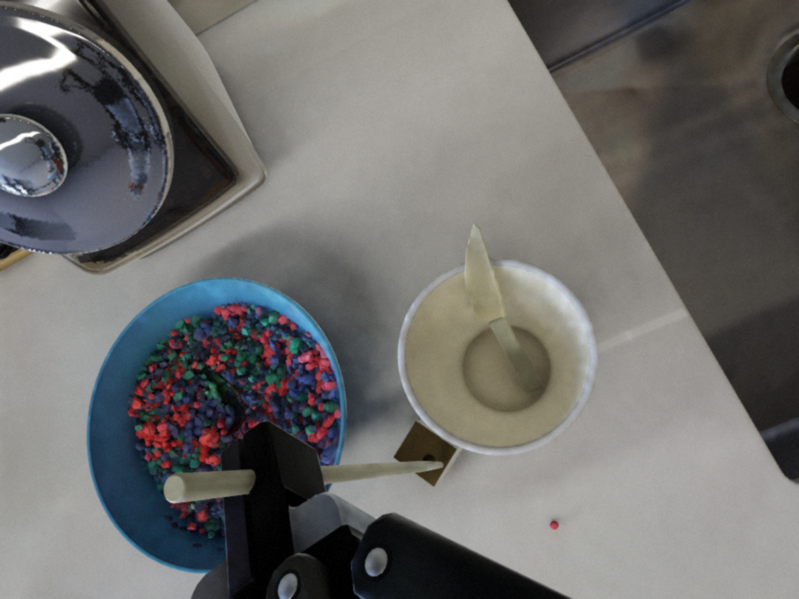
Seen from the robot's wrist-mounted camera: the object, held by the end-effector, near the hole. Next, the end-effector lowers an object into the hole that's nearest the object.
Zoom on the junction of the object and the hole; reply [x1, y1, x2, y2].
[400, 410, 500, 510]
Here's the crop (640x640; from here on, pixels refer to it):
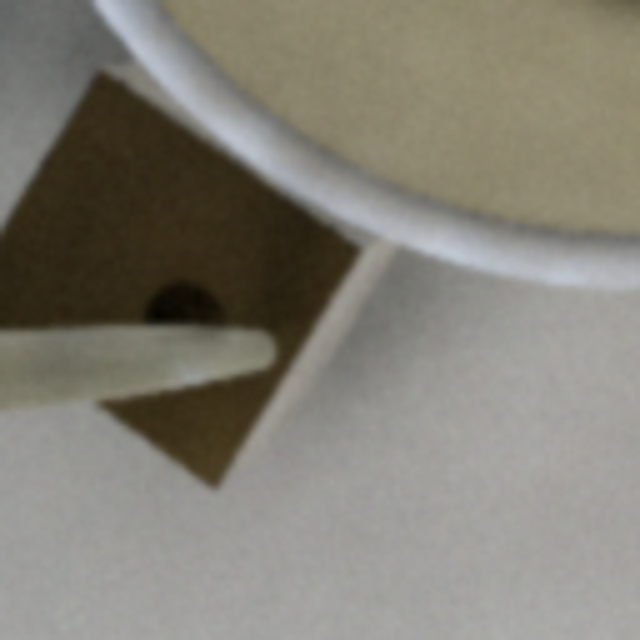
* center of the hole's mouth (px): (184, 324)
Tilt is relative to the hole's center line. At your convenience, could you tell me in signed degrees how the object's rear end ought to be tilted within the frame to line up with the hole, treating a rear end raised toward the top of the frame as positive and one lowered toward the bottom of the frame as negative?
-5°
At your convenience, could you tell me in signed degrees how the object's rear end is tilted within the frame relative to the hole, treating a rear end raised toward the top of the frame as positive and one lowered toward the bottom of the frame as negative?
+5°
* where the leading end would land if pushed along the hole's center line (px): (265, 345)
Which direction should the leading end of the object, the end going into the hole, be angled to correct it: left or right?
left
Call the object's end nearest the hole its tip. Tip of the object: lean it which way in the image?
Left
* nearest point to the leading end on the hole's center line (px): (177, 328)
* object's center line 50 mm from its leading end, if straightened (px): (150, 426)
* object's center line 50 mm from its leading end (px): (111, 362)
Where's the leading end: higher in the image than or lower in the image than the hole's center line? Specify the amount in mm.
lower, 1.6 mm
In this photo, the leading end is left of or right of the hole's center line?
right
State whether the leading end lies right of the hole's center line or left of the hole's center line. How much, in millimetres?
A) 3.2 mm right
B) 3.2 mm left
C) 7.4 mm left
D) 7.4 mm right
D
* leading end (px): (259, 349)
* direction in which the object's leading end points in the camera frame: [0.30, 0.27, 0.92]
